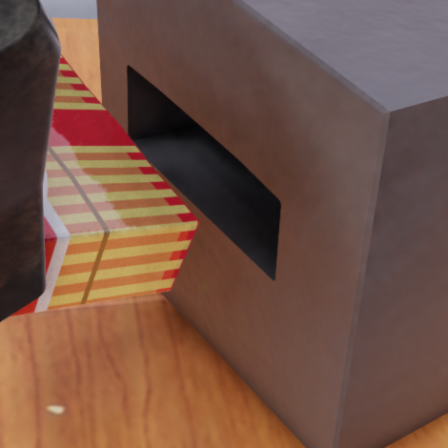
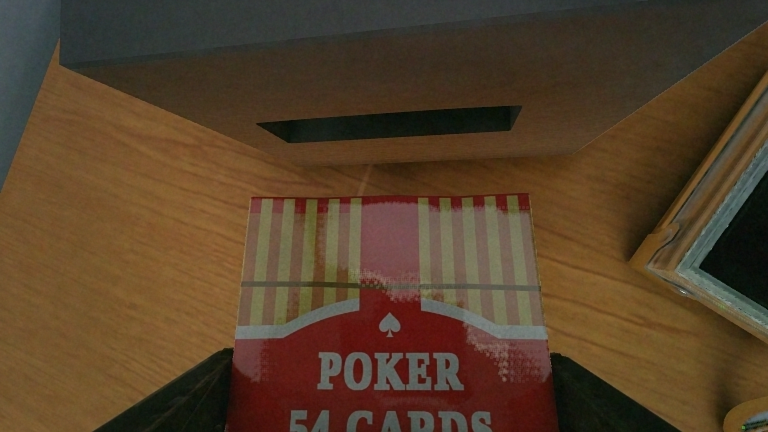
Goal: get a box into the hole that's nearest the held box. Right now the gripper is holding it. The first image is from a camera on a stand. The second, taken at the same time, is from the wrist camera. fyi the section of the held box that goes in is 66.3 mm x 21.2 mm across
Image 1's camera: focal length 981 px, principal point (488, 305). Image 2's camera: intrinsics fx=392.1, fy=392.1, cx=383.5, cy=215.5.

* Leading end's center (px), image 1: (112, 162)
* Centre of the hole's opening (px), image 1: (197, 167)
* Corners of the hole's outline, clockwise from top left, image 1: (125, 59), (281, 198), (274, 282), (128, 141)
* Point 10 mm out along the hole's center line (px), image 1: (161, 177)
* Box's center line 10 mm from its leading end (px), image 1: (71, 164)
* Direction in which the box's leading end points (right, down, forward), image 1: [0.61, -0.15, 0.78]
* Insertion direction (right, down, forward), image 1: [0.71, -0.33, 0.63]
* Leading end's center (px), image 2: (389, 207)
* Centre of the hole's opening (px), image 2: (387, 126)
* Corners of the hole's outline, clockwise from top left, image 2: (250, 122), (524, 103), (510, 130), (289, 143)
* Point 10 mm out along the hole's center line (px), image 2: (387, 162)
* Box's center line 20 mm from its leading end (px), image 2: (389, 285)
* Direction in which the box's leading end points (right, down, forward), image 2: [0.00, -0.95, 0.30]
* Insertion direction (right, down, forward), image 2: [-0.01, -1.00, 0.05]
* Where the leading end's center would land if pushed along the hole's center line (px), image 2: (387, 117)
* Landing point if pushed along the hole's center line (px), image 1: (202, 139)
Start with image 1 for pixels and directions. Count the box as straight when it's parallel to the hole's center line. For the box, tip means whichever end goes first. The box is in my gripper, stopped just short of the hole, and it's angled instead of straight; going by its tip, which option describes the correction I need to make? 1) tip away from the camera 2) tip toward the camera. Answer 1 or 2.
2
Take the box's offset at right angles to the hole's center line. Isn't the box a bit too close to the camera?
Yes
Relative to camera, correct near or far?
Far
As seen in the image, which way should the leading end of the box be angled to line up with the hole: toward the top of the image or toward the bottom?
top
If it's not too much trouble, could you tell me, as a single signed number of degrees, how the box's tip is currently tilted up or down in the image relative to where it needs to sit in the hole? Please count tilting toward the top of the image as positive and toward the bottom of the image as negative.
-10°
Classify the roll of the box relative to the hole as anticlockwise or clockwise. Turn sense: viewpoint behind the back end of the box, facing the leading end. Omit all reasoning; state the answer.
Clockwise
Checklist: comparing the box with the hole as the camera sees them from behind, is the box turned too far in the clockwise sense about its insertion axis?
Yes
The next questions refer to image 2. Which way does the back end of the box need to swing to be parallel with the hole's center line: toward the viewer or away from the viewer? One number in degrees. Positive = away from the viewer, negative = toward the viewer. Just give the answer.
15
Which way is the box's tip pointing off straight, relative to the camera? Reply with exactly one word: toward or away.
away
